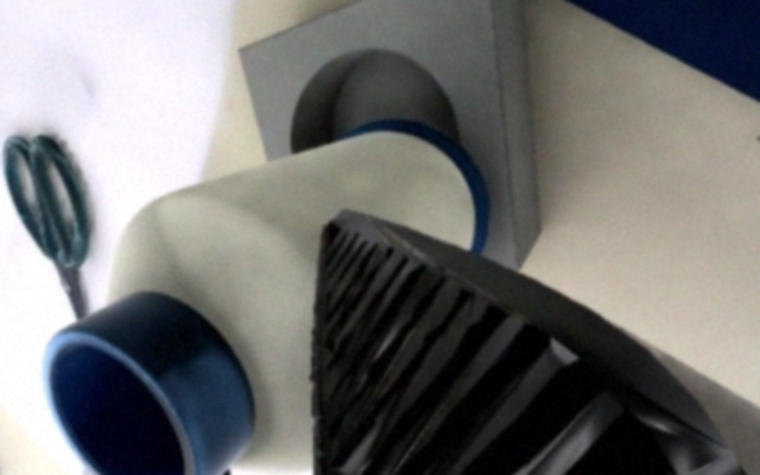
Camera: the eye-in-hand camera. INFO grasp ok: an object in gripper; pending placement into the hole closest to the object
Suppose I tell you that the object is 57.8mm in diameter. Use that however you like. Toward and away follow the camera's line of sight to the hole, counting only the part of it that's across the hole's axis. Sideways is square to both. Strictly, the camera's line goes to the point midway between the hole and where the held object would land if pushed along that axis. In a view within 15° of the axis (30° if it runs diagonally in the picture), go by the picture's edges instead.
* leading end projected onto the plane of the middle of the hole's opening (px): [399, 210]
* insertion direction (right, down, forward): [0.57, -0.41, 0.71]
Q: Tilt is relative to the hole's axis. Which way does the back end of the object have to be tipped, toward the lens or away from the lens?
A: Away from the lens
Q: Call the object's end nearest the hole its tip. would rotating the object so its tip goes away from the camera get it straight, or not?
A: no
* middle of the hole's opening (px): [366, 151]
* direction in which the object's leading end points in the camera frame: [0.49, -0.37, 0.79]
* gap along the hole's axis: 5.0 mm
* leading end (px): [392, 215]
